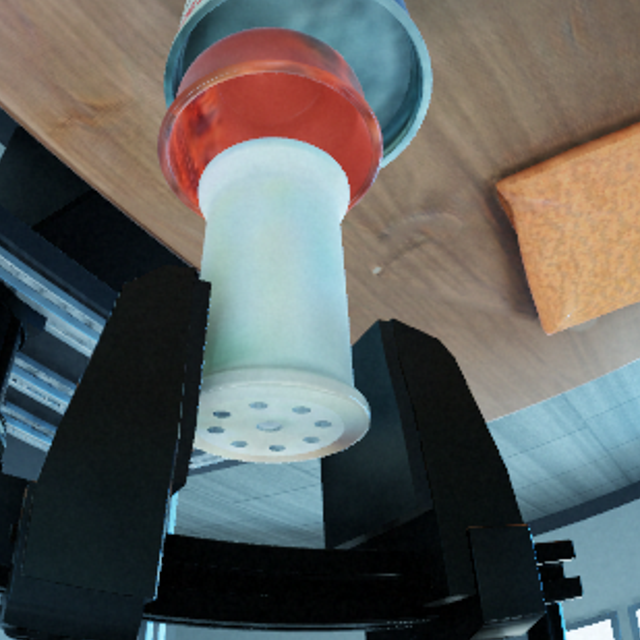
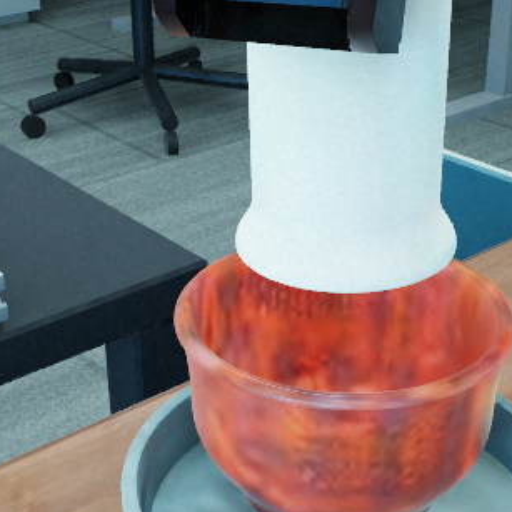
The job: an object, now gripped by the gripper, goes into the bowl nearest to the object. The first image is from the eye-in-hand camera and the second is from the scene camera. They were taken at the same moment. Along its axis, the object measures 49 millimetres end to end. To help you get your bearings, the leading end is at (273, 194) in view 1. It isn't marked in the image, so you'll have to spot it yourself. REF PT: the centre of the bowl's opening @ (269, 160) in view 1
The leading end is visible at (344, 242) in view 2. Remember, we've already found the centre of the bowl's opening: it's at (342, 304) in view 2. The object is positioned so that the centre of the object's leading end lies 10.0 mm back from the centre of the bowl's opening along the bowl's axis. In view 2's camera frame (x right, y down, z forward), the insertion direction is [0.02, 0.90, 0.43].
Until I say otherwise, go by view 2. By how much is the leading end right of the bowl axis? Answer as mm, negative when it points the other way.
0.0
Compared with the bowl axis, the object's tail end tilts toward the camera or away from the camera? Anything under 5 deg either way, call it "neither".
neither
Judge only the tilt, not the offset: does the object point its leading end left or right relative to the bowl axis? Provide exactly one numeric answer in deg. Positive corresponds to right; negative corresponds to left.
0.9
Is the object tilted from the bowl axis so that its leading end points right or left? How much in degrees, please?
Right, 0.9 deg
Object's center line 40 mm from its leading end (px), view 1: (270, 376)
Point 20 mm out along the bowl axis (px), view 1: (269, 231)
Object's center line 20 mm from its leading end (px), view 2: (346, 100)
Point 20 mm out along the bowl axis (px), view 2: (346, 171)
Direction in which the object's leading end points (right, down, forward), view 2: [0.04, 0.91, 0.42]
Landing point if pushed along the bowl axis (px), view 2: (342, 307)
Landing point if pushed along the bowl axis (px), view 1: (273, 161)
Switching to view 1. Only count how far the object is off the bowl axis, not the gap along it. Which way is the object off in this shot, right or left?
It's off to the right.
